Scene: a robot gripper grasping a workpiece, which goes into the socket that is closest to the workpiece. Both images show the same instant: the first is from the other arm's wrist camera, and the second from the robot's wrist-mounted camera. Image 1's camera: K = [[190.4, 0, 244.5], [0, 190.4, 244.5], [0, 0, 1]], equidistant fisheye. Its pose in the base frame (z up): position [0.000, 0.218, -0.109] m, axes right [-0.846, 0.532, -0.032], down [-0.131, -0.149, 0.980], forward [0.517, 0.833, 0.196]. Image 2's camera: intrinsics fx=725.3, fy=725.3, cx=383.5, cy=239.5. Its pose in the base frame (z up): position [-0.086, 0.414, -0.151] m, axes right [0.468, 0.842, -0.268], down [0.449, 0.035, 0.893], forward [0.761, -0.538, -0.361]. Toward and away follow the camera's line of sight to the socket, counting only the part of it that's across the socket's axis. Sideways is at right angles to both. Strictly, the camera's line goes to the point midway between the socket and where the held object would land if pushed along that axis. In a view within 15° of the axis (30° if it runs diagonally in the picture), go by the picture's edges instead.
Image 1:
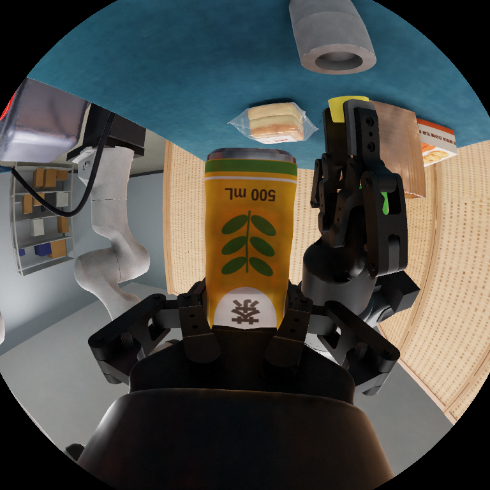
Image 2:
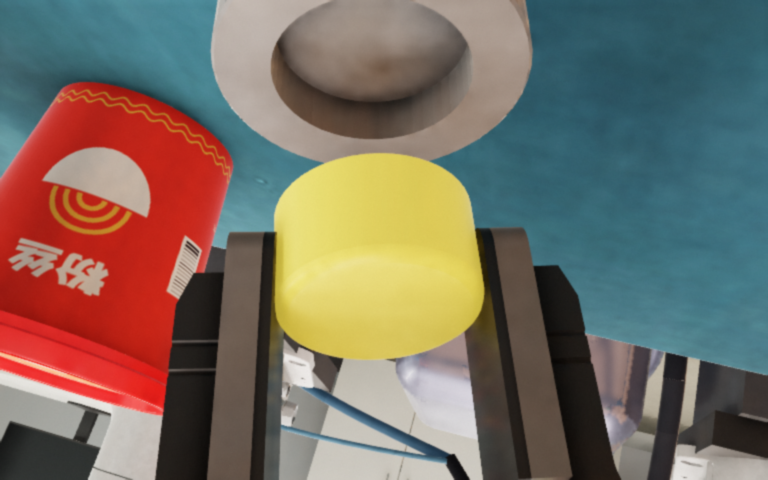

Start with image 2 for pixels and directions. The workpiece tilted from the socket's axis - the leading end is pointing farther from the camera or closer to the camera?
farther
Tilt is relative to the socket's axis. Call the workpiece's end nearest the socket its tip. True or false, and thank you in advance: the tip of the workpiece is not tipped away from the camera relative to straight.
False
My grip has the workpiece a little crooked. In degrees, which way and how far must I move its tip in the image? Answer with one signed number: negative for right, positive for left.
-4°
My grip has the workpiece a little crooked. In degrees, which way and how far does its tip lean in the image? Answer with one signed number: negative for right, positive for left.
4°
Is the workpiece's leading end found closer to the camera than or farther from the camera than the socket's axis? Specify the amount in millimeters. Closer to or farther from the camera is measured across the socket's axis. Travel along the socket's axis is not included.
1.5 mm closer
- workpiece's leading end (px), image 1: (348, 99)
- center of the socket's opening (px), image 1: (338, 61)
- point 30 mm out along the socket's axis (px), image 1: (346, 96)
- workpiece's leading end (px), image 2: (373, 219)
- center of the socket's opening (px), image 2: (372, 75)
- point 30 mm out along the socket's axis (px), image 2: (372, 214)
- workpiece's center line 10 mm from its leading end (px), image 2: (377, 272)
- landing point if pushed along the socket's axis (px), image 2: (373, 69)
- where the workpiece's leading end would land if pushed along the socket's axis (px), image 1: (340, 62)
